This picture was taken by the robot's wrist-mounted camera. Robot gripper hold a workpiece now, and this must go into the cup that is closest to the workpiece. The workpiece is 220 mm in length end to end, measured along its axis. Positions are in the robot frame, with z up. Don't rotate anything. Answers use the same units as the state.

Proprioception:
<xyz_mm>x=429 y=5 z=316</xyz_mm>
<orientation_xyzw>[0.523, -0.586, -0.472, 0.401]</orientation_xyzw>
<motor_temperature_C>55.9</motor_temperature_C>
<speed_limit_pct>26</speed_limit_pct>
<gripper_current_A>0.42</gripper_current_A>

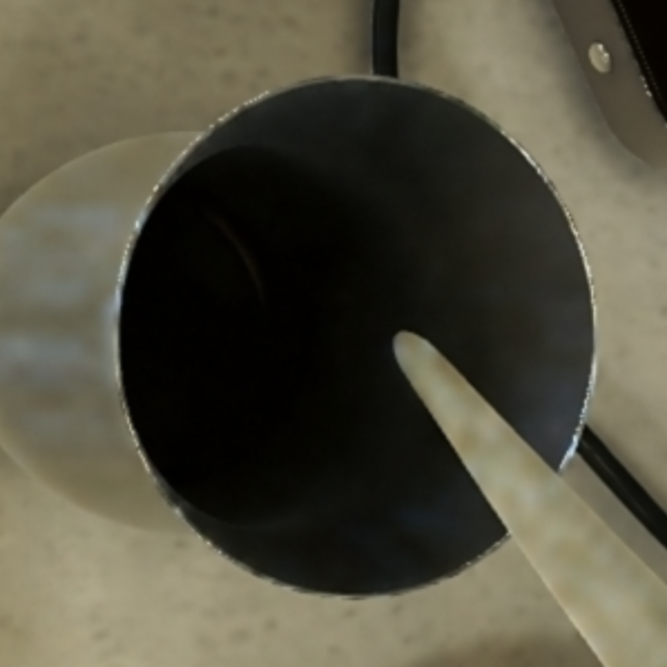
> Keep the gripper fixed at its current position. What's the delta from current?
x=0 y=0 z=0
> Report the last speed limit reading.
26%
